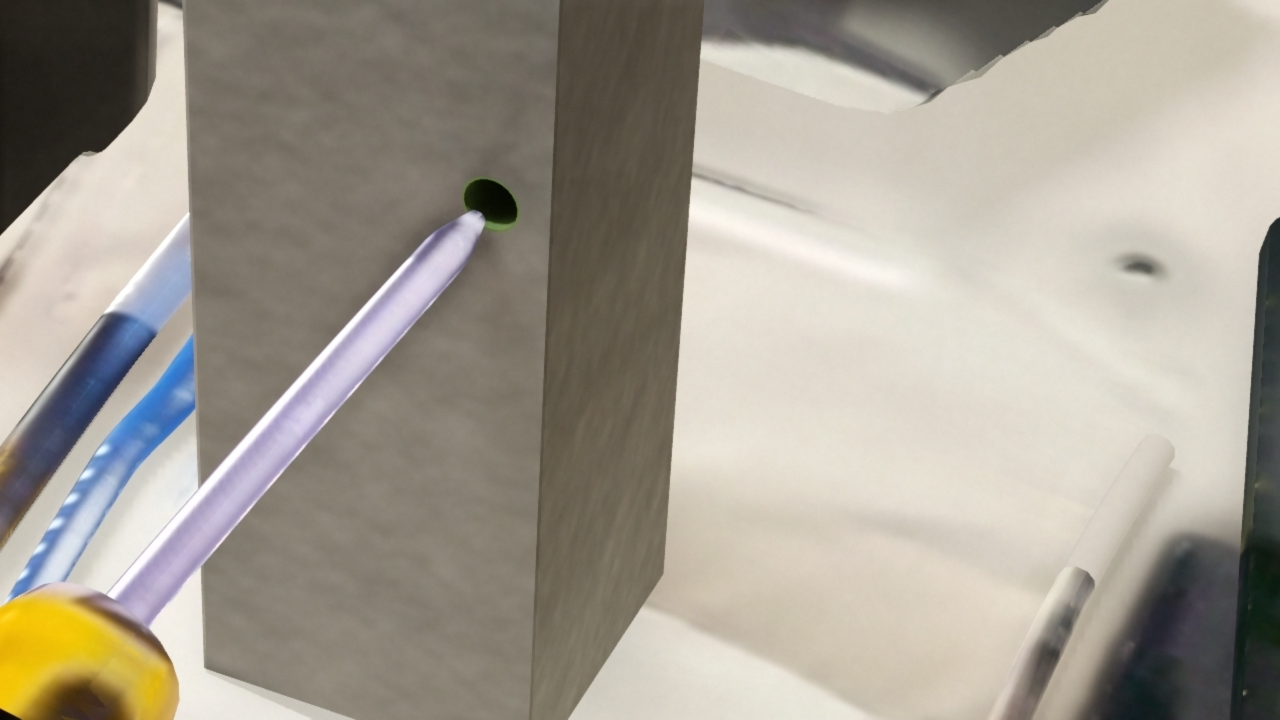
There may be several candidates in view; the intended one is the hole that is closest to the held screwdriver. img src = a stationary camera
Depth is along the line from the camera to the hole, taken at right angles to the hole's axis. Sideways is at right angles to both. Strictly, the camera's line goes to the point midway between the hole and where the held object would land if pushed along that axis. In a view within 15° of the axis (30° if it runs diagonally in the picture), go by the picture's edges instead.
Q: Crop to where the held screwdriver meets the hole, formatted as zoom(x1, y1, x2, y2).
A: zoom(290, 90, 540, 340)
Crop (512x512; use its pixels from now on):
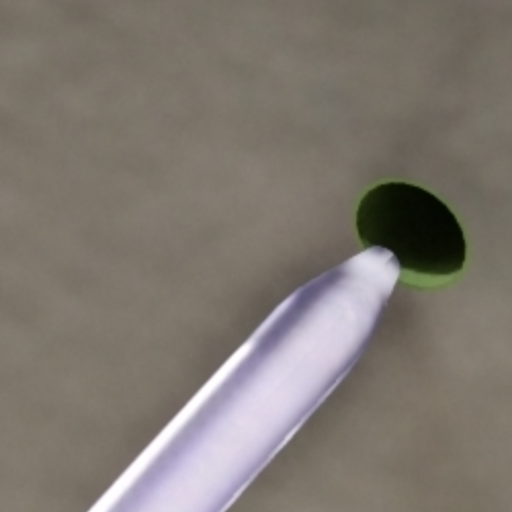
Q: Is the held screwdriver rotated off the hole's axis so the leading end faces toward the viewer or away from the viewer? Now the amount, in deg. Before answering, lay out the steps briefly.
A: If it were straight, the held screwdriver would be seen about 42° from end-on
It's seen about 44° from end-on
Its back end leans 44 - 42 = 2° away from the viewer, so its leading end points toward the viewer
So: 2° toward
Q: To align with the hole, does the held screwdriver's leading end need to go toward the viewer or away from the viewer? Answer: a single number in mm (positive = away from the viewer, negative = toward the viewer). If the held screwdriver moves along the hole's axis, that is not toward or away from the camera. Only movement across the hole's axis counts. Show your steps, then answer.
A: Leading end at (382, 263), hole at (411, 234)
Gap along the axis ≈ 1.0 mm
Pushed straight in, it lands at (390, 253)
Its miss has a component of 27.8 px away from the viewer
Scale that way ≈ 13.53 px/mm
Offset = 27.8 / 13.53 = 2.1 mm
So: -2.1
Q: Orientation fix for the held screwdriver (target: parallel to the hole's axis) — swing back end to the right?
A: Yes
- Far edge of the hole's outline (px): (382, 269)
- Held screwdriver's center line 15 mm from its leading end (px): (252, 407)
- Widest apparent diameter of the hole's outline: 122 px
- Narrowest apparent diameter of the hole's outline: 90 px
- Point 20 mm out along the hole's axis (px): (252, 427)
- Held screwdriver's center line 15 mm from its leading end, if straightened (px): (263, 407)
